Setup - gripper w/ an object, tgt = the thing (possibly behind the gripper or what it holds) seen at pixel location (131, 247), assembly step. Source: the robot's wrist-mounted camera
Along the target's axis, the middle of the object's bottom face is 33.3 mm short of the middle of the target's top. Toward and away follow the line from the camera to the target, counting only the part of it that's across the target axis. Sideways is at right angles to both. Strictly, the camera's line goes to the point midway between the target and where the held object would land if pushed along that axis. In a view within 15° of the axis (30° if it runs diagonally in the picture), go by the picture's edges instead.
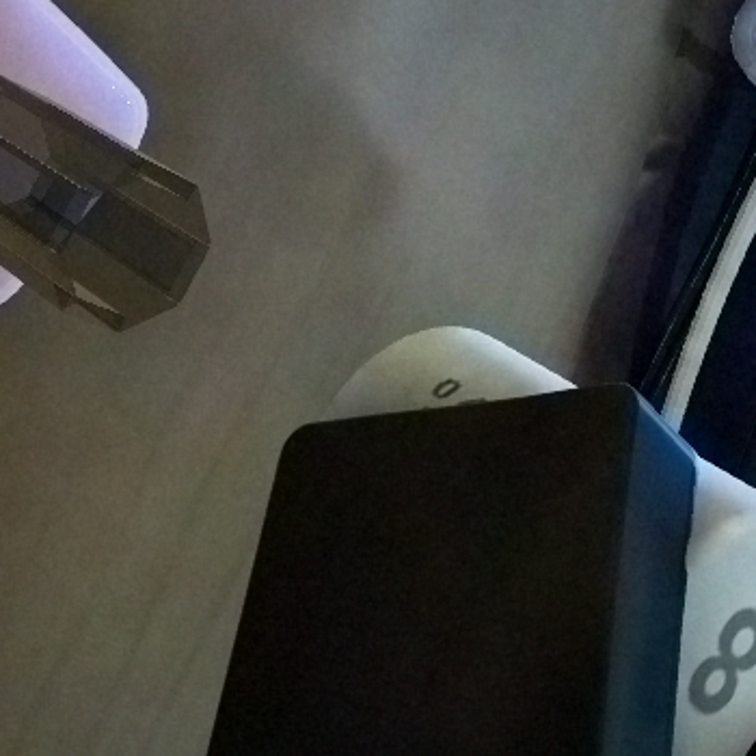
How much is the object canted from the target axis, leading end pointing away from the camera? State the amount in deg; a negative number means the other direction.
1
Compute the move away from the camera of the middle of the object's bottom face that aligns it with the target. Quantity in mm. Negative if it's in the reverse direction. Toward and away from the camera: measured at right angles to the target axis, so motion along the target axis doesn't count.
-3
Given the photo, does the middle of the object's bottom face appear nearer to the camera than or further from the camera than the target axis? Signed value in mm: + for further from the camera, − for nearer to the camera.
3
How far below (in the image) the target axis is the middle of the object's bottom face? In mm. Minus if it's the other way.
1
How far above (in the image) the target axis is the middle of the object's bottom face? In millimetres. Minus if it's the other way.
-1
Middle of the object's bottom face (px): (417, 456)
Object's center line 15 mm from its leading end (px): (573, 559)
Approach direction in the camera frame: [-0.68, -0.35, 0.64]
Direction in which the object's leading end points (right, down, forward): [-0.69, -0.33, 0.65]
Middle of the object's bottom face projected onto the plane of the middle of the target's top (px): (154, 276)
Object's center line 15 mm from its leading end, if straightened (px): (573, 563)
